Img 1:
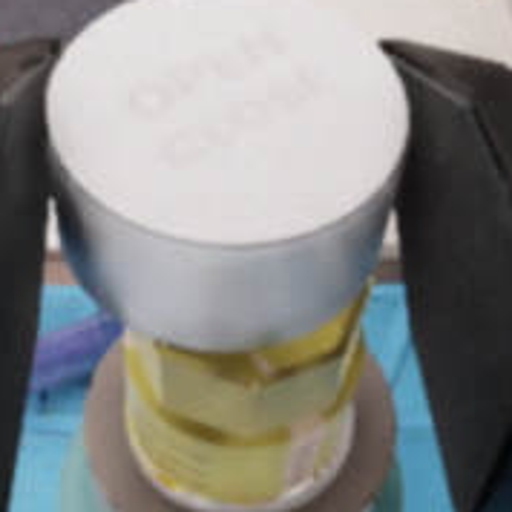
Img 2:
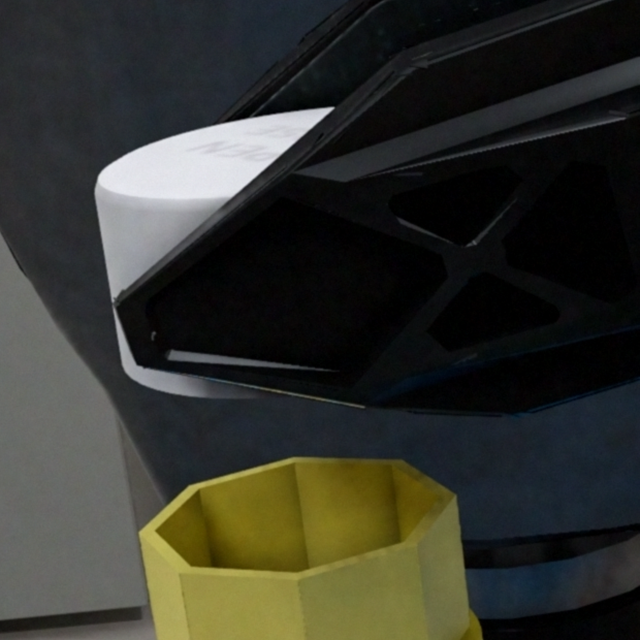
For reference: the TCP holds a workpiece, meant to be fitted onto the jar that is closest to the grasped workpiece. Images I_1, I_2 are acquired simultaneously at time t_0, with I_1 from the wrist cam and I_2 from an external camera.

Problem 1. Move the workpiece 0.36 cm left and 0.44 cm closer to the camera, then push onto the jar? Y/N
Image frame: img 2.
No. That move goes the wrong way. Shift the workpiece 0.36 cm left and 0.44 cm farther from the camera. Then guide it straight on.

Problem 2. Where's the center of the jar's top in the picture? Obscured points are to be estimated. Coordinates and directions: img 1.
(250, 280)

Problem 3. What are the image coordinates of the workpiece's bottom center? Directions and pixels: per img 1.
(221, 209)

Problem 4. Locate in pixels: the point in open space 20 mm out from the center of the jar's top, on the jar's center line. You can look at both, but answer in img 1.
(260, 176)

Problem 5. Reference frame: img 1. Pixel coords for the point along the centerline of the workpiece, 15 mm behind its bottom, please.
(227, 111)

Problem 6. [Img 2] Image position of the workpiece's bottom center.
(310, 334)

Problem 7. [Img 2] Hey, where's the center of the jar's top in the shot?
(295, 513)

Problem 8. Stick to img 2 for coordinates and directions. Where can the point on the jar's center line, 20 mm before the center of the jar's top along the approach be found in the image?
(268, 315)

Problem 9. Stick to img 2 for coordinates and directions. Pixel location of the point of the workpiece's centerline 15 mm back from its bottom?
(289, 172)

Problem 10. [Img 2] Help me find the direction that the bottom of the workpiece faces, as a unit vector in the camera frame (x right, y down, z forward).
[0.15, 0.93, 0.32]

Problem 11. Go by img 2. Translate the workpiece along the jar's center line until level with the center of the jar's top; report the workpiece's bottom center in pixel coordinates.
(335, 526)

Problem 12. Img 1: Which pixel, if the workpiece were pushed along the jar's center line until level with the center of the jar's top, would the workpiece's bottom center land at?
(216, 305)

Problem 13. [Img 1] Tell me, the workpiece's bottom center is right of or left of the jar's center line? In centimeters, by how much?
left, 0.39 cm

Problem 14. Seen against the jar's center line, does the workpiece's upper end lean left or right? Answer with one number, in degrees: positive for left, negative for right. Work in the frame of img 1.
-1

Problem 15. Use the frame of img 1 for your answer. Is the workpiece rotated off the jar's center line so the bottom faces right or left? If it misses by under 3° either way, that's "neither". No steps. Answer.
neither
